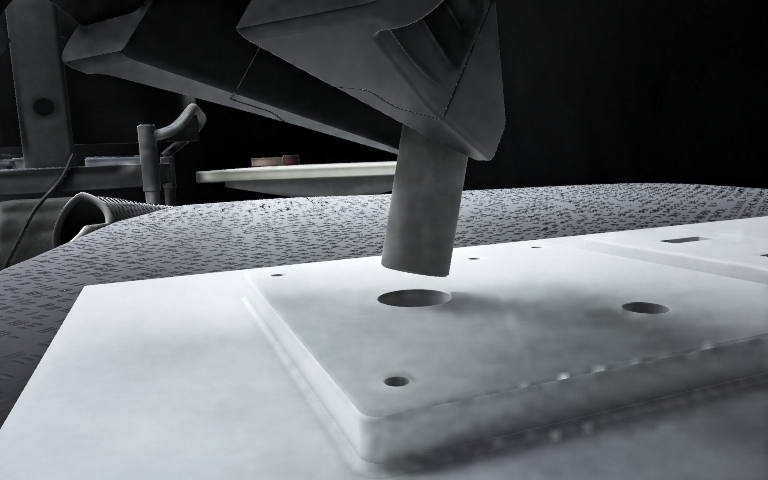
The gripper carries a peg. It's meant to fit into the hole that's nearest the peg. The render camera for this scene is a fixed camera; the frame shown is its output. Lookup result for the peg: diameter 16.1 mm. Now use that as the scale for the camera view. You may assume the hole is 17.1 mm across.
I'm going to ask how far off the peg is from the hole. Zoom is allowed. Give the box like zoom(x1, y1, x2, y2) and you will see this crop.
zoom(250, 70, 520, 340)
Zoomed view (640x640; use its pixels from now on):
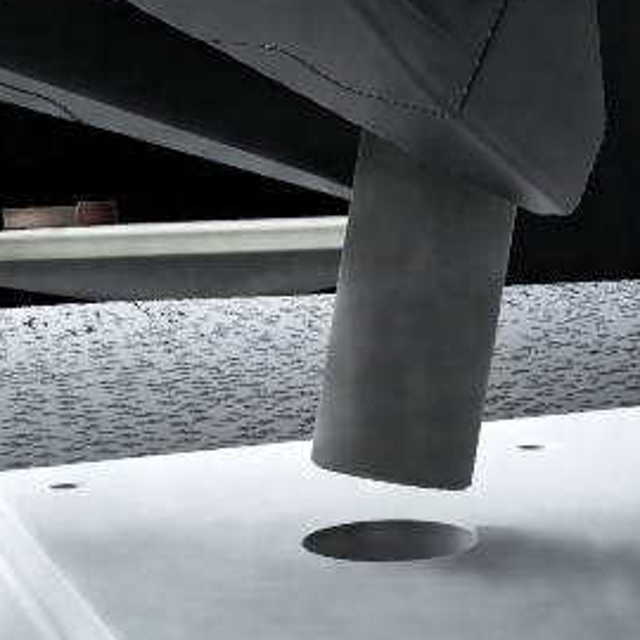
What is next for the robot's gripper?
Tilt the peg's top 11° left and 6° toward the camera, pivoting on its leading end. Shift the peg 1 mm toward the camera. Then slide it straight in.
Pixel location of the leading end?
[389, 476]
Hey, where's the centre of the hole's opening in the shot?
[389, 538]
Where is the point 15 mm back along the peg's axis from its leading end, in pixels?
[413, 326]
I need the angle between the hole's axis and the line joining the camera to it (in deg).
76
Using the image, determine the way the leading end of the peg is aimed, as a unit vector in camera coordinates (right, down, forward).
[-0.15, 0.99, 0.04]
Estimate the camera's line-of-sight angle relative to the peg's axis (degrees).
85
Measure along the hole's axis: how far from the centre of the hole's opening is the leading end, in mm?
6 mm
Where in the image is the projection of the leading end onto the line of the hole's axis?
[388, 477]
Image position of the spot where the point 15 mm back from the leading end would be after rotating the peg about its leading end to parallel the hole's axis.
[385, 324]
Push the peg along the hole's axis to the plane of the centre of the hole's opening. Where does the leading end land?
[391, 537]
